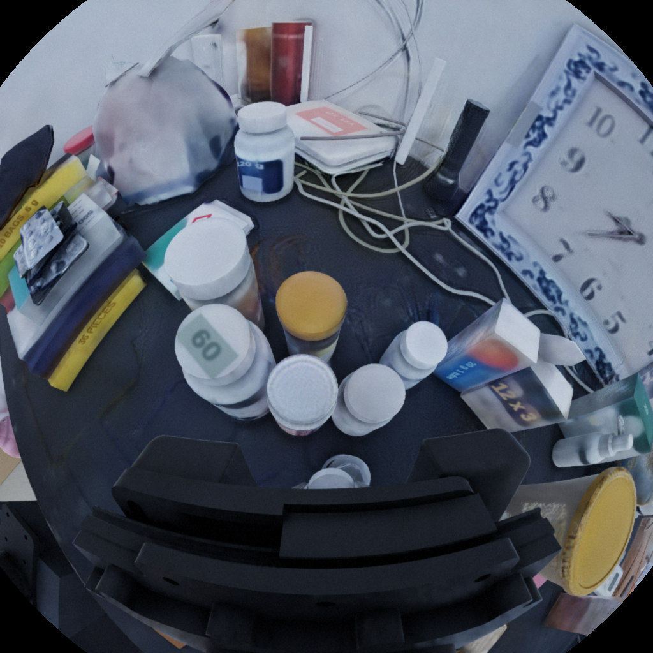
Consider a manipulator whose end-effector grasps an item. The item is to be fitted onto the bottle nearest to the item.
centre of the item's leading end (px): (331, 488)
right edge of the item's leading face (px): (354, 488)
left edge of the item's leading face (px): (307, 487)
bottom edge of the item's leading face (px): (331, 508)
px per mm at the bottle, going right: 1.6
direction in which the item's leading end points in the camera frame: [0.01, 0.17, 0.99]
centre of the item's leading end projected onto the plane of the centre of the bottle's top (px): (329, 486)
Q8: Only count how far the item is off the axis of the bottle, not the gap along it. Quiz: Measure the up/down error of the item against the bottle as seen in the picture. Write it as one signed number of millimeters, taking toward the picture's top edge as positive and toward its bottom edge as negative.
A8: -2.7 mm
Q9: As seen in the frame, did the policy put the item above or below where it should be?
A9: Below
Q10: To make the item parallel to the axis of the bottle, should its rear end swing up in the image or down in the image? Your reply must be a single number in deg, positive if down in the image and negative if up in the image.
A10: -15
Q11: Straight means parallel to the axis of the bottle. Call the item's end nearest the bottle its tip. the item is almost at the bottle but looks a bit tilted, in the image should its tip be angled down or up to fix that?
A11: its tip should be angled down.
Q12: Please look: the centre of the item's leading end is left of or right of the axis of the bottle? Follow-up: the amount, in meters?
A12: 0.0127 m left
